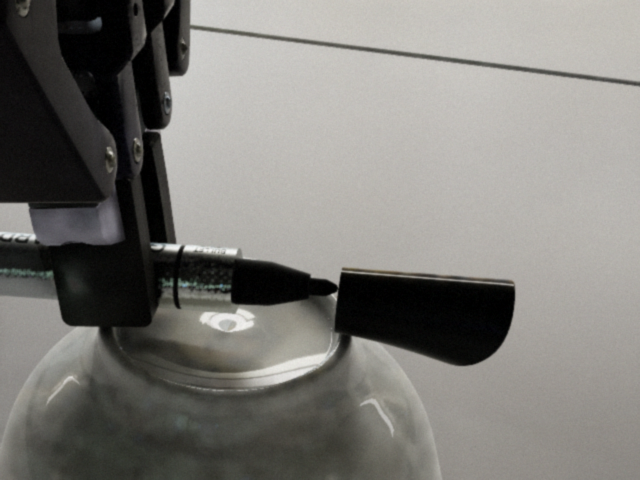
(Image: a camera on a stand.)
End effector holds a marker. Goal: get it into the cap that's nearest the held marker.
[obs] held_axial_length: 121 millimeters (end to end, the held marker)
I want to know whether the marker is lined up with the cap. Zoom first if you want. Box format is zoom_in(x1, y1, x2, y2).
zoom_in(230, 200, 390, 360)
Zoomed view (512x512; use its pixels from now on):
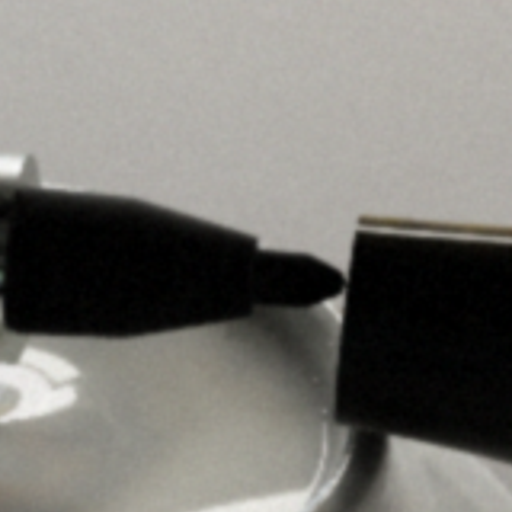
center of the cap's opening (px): [347, 319]
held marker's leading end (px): [346, 283]
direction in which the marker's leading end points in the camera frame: [0.99, 0.07, -0.10]
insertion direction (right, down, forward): [0.99, 0.11, -0.07]
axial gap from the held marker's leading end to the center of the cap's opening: 0.3 mm
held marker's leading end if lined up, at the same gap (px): [343, 319]
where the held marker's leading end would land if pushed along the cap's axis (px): [350, 284]
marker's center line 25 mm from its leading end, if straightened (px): [6, 243]
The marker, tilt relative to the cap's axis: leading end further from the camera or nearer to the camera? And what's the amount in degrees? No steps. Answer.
nearer, 2 degrees
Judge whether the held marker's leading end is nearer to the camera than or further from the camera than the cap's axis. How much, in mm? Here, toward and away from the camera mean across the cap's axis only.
Unclear from this view: somewhere between 8.0 mm nearer and 12.0 mm further. A closer look or another angle would help.
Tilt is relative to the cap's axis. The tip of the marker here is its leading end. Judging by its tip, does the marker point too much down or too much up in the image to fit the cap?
up
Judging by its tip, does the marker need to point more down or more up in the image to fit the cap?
down
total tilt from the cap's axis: 3 degrees
